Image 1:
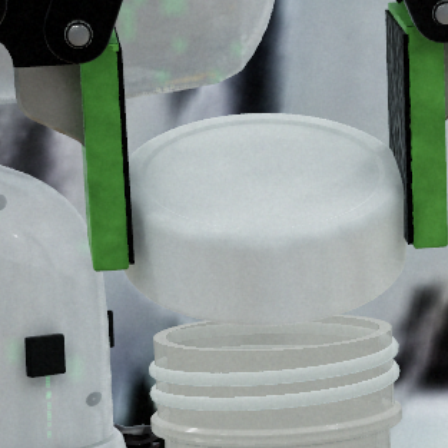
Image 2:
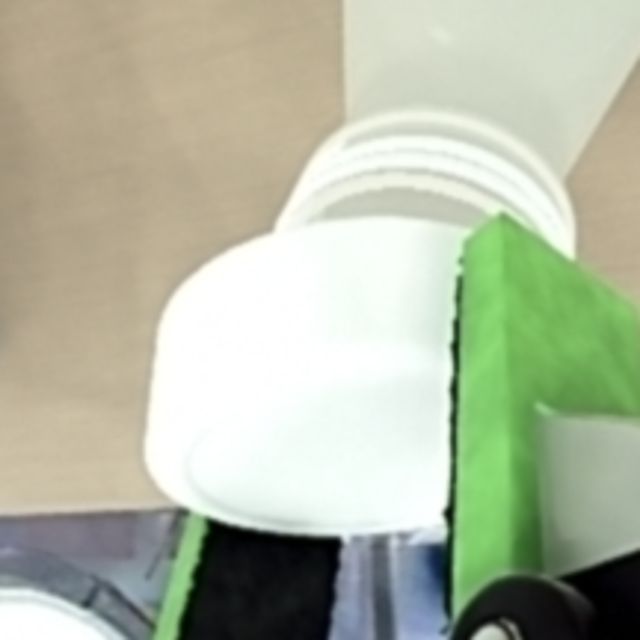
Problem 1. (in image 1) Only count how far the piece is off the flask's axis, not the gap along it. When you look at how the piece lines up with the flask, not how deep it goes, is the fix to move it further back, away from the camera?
No
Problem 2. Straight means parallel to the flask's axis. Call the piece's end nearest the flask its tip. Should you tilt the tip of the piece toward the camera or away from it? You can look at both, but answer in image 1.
toward
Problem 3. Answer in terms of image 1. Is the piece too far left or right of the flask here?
left
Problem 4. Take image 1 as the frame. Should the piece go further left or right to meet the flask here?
right
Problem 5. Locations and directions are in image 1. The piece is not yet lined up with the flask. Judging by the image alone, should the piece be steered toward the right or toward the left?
Toward the right
